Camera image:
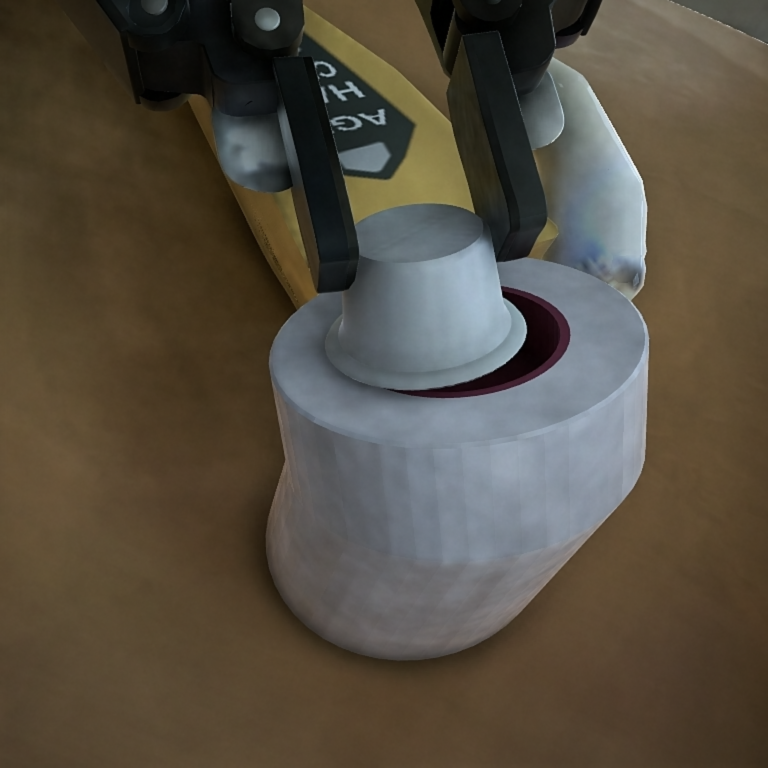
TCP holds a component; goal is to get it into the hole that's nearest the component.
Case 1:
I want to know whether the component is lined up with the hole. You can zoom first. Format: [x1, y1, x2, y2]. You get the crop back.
[200, 80, 630, 510]
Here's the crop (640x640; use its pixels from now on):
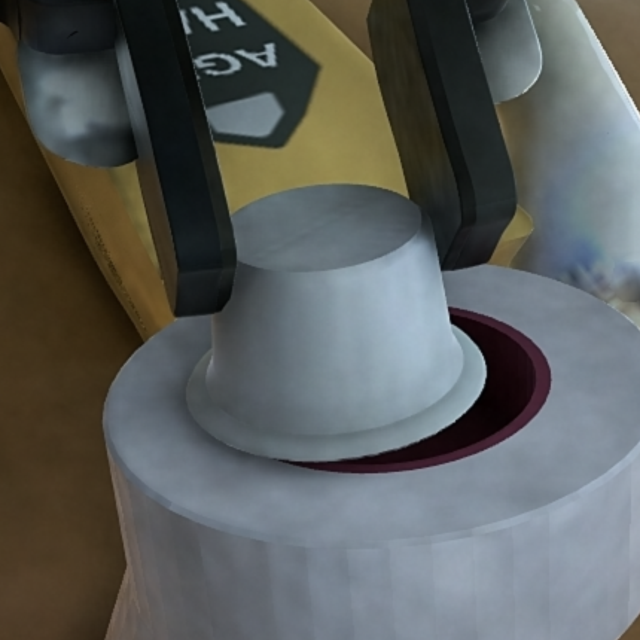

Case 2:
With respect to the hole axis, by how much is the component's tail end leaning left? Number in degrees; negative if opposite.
+1
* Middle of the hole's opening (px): (380, 381)
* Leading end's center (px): (335, 381)
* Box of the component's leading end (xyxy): [186, 310, 486, 463]
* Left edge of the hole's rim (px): (227, 393)
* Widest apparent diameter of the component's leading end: 300 px
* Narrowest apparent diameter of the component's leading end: 151 px
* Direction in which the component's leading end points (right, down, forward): [0.11, 0.84, 0.53]

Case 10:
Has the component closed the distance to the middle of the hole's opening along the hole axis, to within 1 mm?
Yes
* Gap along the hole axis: 1 mm
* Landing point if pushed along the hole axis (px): (335, 387)
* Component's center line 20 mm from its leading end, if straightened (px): (323, 242)
